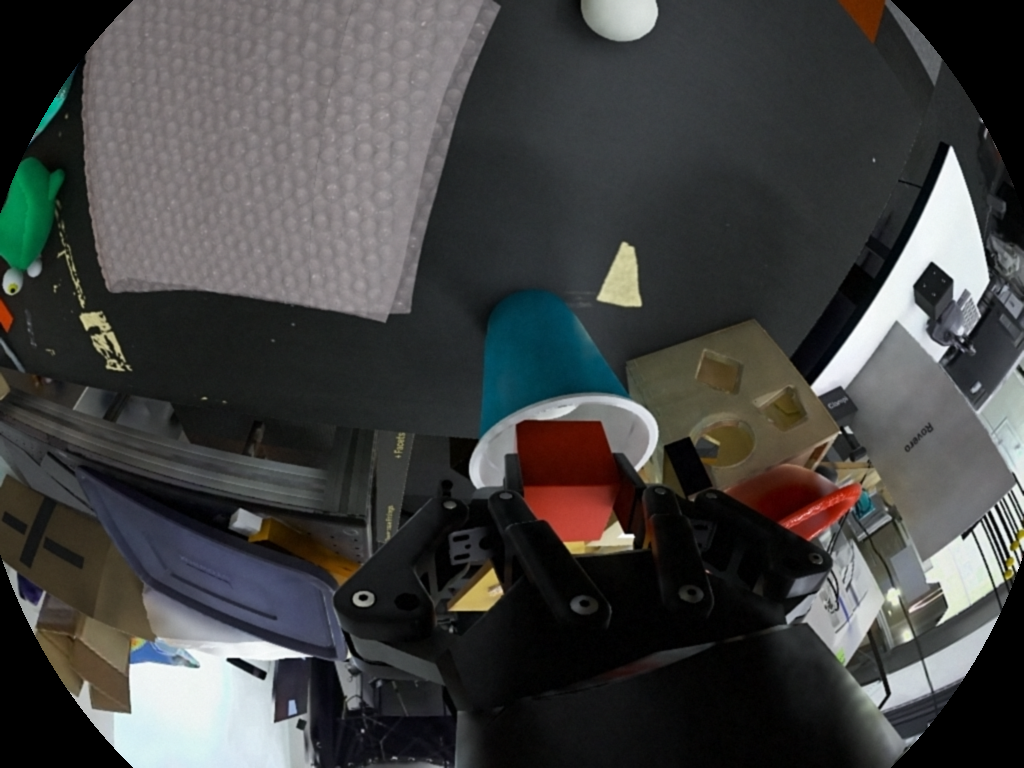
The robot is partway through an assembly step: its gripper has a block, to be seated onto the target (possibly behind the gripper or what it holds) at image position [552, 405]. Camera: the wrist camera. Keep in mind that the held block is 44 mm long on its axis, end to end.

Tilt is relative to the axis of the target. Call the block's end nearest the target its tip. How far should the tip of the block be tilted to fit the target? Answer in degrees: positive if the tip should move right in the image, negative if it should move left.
-2.6°
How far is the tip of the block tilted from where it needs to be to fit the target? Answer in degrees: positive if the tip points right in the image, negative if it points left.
+2.6°
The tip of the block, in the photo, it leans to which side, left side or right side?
right
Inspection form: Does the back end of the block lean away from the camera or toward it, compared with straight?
The back end leans 12.9° toward the camera.
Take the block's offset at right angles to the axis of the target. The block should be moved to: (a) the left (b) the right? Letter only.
b
